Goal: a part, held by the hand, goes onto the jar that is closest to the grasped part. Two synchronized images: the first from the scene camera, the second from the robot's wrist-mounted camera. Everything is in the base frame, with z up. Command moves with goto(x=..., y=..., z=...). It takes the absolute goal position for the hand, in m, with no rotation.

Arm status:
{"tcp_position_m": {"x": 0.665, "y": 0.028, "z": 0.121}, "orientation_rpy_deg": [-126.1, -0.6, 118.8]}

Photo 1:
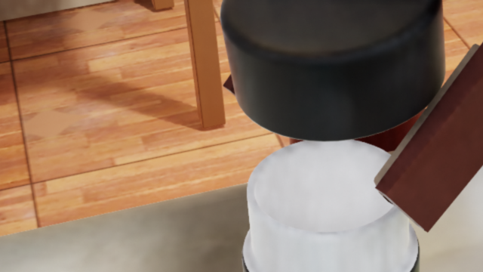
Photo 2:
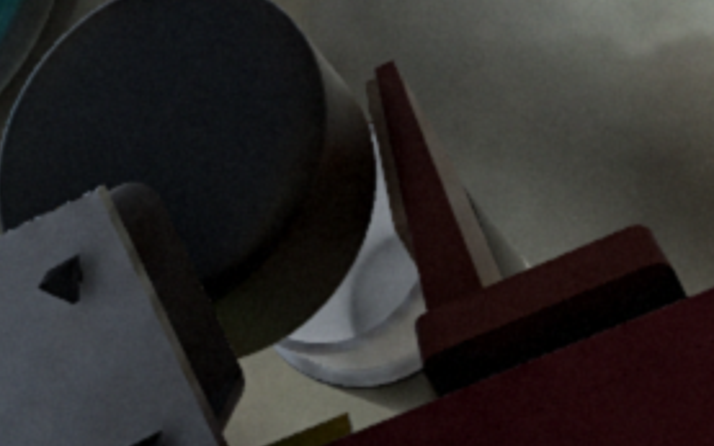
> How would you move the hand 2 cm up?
goto(x=0.665, y=0.028, z=0.141)
